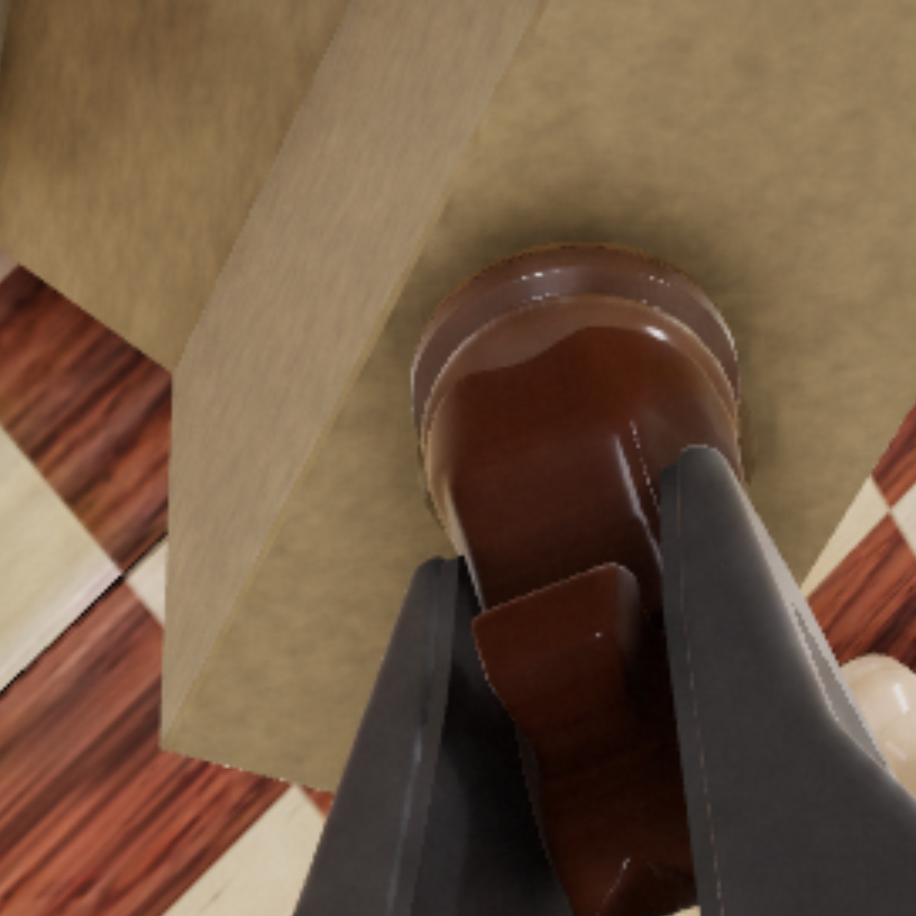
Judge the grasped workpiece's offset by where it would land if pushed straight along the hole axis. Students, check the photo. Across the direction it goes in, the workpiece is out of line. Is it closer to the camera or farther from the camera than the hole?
Closer
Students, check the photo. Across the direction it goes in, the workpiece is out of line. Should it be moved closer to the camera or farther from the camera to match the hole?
Farther
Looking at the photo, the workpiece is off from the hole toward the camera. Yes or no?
Yes
